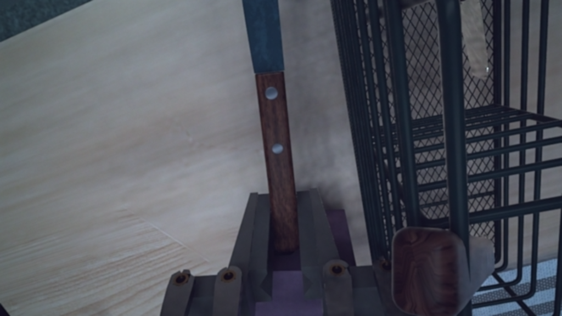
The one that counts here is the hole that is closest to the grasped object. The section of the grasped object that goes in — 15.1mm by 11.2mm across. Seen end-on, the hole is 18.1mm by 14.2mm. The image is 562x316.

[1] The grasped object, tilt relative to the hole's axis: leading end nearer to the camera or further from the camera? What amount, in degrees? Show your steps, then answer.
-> If it were straight, the grasped object would be seen about 56° from end-on
It's seen about 54° from end-on
Its back end leans 56 - 54 = 2° nearer to the camera, so its leading end points further from the camera
Answer: 2° further
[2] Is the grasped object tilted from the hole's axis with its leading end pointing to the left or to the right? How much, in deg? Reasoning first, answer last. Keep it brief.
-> Leading end at [288, 248]
50 mm back along its center line: [279, 168]
If it were straight, that would be at [280, 167]
The difference has a component of 1.0 px to the left
At about 1.9 px/mm, that's 1.0 / 1.9 = 0.5 mm
Its back end leans asin(0.5 / 50) = 1° that way, so its leading end points to the right
Answer: 1° right
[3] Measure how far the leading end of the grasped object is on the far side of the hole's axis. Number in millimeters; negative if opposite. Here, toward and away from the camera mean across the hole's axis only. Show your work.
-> Leading end at [288, 248], hole at [279, 248]
Gap along the axis ≈ 0.9 mm
Pushed straight in, it lands at [288, 249]
Its miss has a component of 2.4 px nearer to the camera
Scale that way ≈ 1.0 px/mm
Offset = 2.4 / 1.0 = 2.4 mm
Answer: -2.4
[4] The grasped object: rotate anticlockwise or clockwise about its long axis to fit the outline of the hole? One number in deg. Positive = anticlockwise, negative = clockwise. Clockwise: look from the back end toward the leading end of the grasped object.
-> -7
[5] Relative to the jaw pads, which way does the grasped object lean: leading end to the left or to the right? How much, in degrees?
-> 0°
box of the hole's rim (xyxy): [262, 240, 295, 255]
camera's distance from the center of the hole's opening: 19.1 cm
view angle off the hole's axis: 56°
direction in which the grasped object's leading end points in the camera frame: [0.10, 0.94, 0.34]
